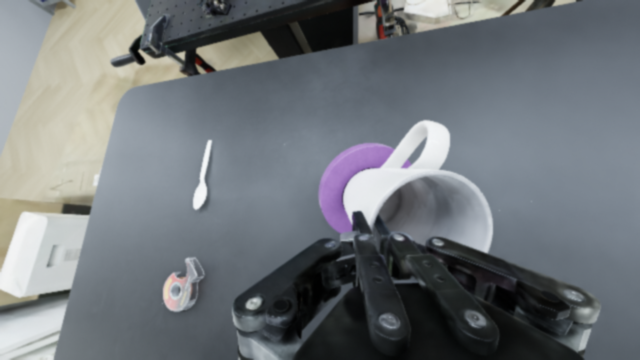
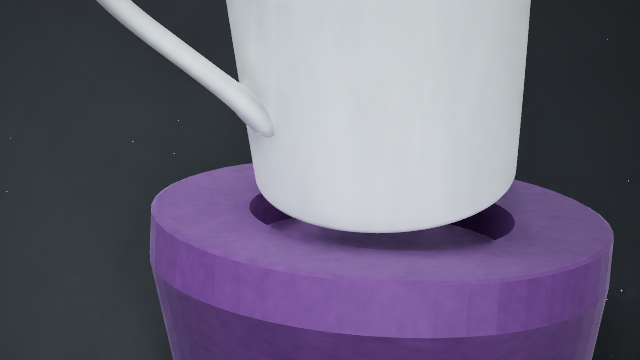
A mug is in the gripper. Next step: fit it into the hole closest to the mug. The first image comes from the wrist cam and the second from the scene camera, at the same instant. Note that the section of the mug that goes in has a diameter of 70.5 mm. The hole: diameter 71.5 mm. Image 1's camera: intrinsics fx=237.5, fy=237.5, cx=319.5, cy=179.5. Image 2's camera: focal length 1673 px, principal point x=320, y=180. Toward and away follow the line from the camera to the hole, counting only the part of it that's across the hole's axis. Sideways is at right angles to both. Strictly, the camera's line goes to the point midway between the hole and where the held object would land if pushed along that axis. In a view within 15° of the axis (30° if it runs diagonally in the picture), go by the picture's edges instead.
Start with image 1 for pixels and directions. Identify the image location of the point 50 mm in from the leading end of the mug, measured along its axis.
x=387, y=207
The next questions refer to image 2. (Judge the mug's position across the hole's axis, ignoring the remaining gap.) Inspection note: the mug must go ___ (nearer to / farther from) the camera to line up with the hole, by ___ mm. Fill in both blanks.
Farther from, 3.3 mm
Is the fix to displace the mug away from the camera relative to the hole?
Yes
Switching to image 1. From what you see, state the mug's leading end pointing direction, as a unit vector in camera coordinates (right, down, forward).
[-0.08, -0.12, 0.99]
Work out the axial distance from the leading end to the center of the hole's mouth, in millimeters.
12.0 mm
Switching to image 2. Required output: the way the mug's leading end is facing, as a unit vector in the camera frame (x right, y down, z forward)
[0.05, 0.89, 0.46]
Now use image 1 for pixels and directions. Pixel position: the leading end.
x=372, y=197
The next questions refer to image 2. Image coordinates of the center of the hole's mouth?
x=381, y=212
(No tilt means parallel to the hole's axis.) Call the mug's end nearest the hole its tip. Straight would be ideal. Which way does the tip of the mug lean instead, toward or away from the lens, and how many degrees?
Away from the lens, 13°
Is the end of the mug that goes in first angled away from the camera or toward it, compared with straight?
away
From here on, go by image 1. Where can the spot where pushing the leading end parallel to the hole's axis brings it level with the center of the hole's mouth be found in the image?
x=368, y=193
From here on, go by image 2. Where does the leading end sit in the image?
x=385, y=171
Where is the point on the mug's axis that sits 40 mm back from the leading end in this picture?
x=380, y=31
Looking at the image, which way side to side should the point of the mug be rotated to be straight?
Left
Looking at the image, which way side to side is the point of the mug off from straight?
Right
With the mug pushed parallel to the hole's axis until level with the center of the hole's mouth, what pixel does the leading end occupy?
x=382, y=215
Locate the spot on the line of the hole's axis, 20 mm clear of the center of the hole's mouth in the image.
x=386, y=139
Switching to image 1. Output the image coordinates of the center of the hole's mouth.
x=370, y=195
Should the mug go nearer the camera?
No
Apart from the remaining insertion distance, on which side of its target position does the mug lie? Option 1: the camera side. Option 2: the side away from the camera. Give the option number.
1
